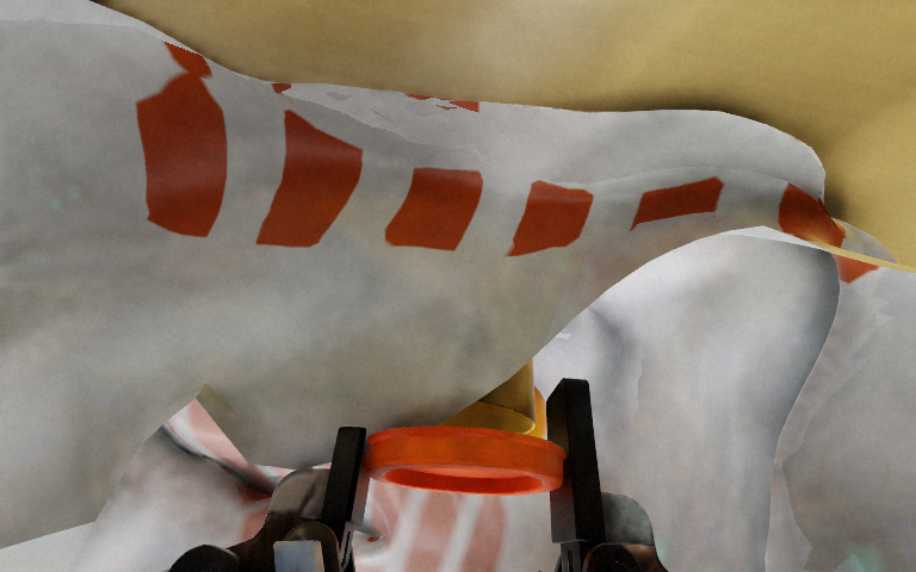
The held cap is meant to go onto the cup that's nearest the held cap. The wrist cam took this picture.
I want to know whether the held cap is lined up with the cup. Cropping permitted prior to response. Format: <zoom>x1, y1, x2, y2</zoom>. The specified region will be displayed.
<zoom>300, 202, 670, 572</zoom>
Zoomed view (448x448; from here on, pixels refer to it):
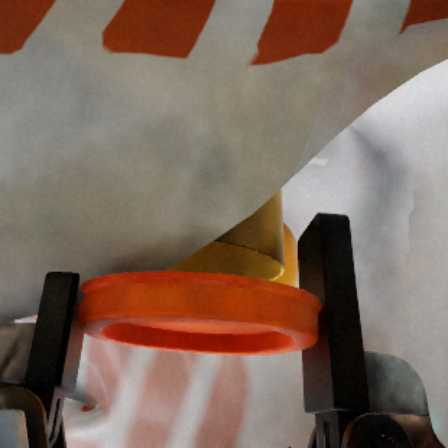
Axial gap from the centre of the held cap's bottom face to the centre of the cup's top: 12 mm
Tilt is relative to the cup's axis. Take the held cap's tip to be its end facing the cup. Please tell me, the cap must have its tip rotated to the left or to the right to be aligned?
To the right.
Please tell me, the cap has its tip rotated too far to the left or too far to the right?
Too far to the left.
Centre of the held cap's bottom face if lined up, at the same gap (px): (190, 314)
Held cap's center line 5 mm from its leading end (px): (198, 324)
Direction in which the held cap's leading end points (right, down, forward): [0.04, -0.85, 0.53]
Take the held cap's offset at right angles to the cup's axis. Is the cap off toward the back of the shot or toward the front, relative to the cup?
Toward the front
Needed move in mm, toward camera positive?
-18 mm
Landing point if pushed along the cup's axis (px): (203, 244)
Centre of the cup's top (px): (195, 264)
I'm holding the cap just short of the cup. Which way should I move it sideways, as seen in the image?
Left.
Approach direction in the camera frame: [0.10, -0.84, 0.53]
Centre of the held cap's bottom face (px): (198, 300)
